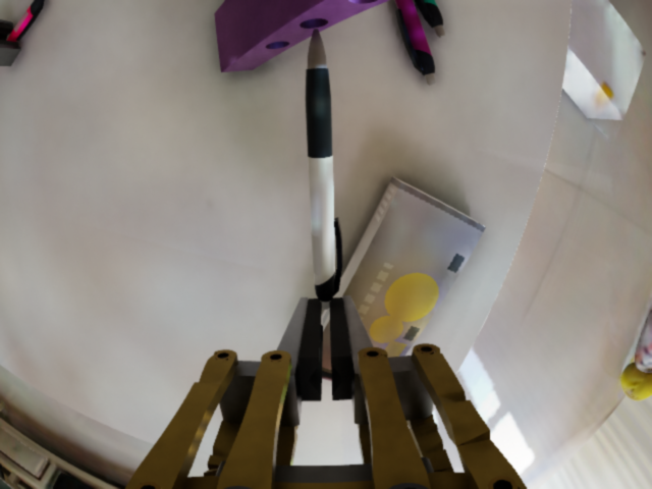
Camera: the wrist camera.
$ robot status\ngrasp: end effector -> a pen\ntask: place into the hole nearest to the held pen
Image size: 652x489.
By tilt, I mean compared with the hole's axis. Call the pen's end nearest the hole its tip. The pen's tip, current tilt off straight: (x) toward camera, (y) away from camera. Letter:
x
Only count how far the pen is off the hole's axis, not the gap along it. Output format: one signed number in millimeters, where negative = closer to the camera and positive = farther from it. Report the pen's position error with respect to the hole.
-3
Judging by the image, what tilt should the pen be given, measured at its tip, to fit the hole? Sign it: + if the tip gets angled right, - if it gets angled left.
-6.0°
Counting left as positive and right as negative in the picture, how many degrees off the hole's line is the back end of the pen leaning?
6.0°
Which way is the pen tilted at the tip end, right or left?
Right
